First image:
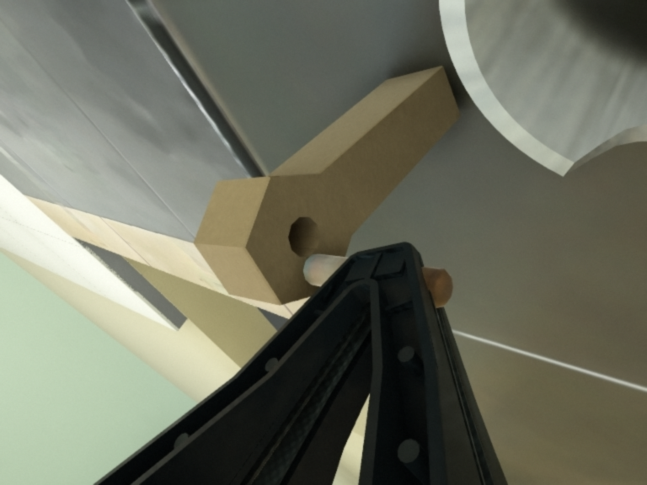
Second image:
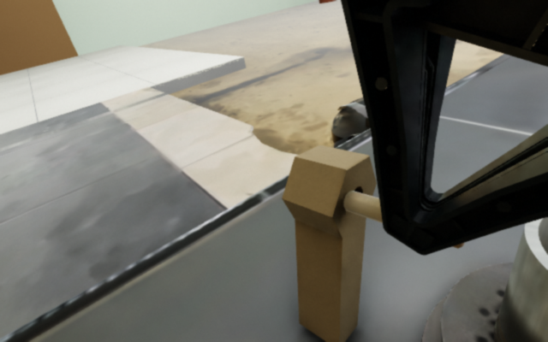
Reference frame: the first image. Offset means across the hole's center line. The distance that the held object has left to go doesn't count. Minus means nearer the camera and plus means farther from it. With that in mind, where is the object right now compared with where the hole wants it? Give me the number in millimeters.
+3.1 mm
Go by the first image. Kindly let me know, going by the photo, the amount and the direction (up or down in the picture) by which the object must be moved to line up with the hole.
Up, 7.2 mm
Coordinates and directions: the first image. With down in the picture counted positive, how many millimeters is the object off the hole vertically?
7.2 mm
